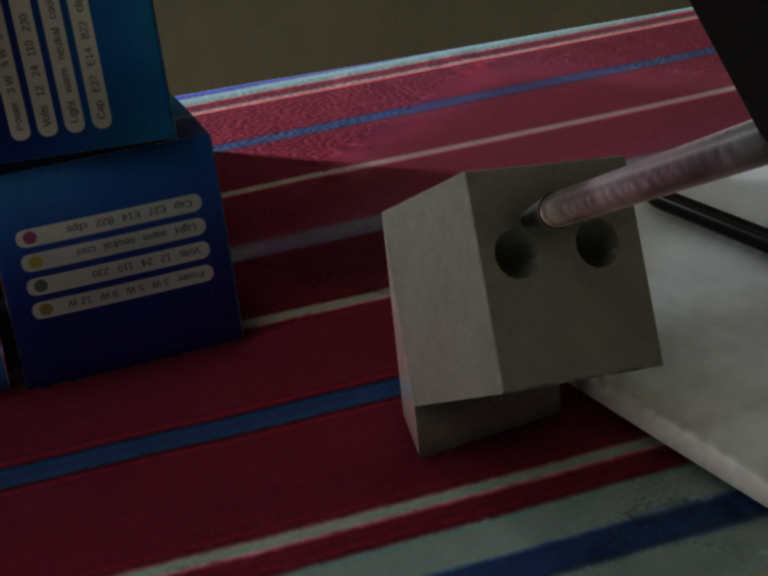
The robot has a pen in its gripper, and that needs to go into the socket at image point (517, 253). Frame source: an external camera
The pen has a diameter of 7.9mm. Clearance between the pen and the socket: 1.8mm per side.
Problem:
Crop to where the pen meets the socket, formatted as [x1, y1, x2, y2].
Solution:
[470, 110, 680, 320]
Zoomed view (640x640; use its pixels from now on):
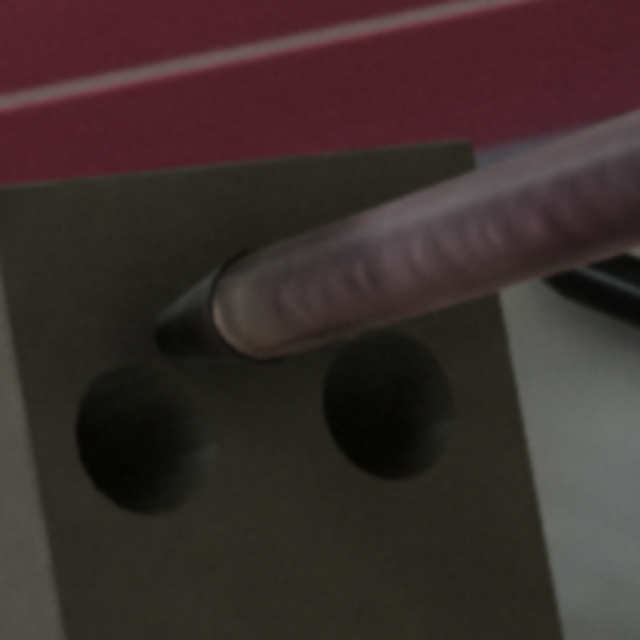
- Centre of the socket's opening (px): (146, 436)
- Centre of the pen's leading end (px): (174, 335)
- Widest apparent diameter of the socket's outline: 160 px
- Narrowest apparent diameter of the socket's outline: 138 px
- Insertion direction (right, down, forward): [-0.38, 0.14, 0.91]
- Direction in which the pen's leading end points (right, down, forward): [-0.26, 0.07, 0.96]
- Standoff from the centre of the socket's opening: 1.0 mm
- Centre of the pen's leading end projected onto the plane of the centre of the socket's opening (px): (167, 338)
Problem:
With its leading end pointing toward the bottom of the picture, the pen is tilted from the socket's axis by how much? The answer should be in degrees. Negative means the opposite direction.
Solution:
-1
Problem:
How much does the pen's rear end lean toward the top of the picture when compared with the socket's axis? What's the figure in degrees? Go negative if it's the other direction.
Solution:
-1
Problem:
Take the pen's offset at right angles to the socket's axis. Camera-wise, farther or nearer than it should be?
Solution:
Farther
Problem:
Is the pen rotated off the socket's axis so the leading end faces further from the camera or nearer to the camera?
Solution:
Further
